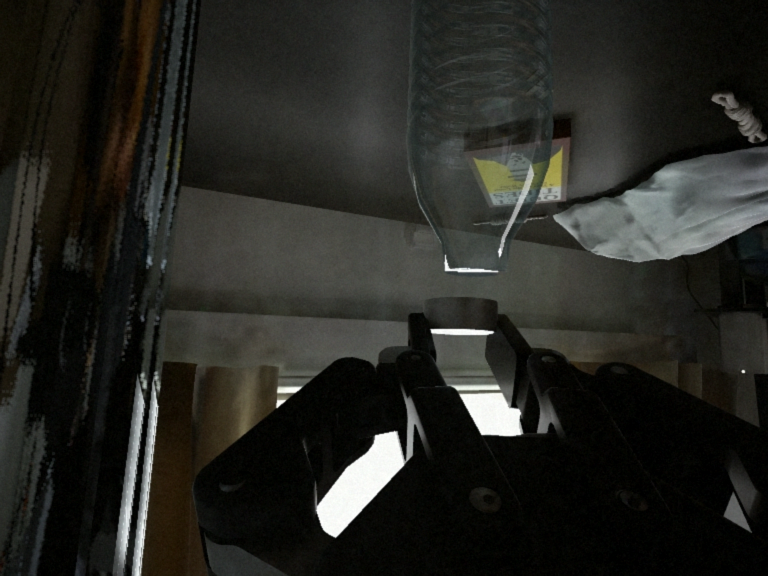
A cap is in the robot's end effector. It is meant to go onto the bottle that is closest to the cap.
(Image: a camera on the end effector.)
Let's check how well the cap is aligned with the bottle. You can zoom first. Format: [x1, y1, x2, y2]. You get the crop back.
[360, 220, 550, 410]
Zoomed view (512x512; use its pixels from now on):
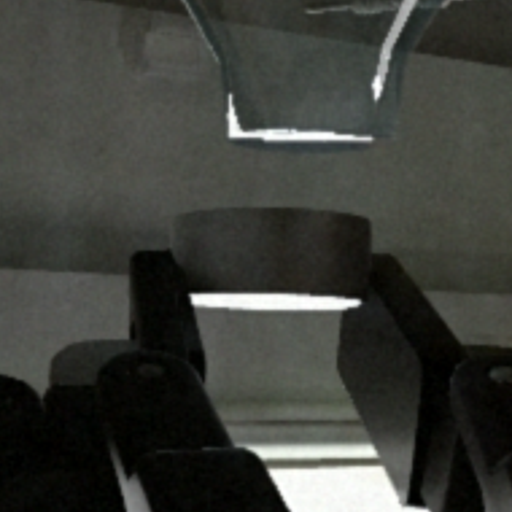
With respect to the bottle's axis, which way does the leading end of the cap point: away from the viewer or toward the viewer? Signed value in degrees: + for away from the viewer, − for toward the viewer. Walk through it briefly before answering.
If it were straight, the cap would be seen about 84° from end-on
It's seen about 82° from end-on
Its rear end leans 84 - 82 = 2° toward the viewer, so its leading end points away from the viewer
Final answer: 2
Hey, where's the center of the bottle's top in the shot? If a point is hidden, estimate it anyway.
(310,140)
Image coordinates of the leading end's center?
(269,222)
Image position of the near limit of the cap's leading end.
(267,207)
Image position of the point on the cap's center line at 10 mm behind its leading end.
(269,289)
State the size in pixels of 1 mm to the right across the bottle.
6.7
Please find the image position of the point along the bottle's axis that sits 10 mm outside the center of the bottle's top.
(309,205)
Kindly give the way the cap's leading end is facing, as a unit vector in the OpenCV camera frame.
[0.04, -0.98, 0.18]
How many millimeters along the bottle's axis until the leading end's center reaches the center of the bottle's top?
13.0 mm
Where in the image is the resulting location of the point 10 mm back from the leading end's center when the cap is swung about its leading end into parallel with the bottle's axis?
(268,289)
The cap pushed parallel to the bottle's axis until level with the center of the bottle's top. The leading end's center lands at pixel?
(270,138)
